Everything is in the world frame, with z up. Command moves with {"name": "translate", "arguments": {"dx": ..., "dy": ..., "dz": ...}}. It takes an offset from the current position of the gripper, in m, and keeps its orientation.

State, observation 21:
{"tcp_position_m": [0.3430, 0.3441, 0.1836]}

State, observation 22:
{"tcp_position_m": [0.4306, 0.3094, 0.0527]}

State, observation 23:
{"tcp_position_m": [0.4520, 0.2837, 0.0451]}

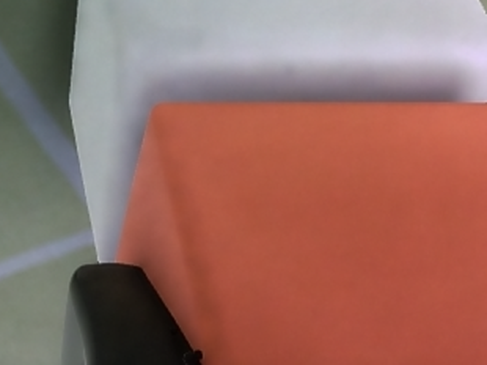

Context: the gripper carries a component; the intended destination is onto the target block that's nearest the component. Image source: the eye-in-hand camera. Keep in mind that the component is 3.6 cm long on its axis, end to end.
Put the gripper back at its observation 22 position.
{"name": "translate", "arguments": {"dx": -0.0214, "dy": 0.0257, "dz": 0.0076}}

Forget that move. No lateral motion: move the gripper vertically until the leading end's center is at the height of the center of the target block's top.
{"name": "translate", "arguments": {"dx": 0.0000, "dy": 0.0000, "dz": -0.0058}}

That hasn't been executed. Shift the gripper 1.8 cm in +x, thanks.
{"name": "translate", "arguments": {"dx": 0.0180, "dy": 0.0000, "dz": 0.0000}}
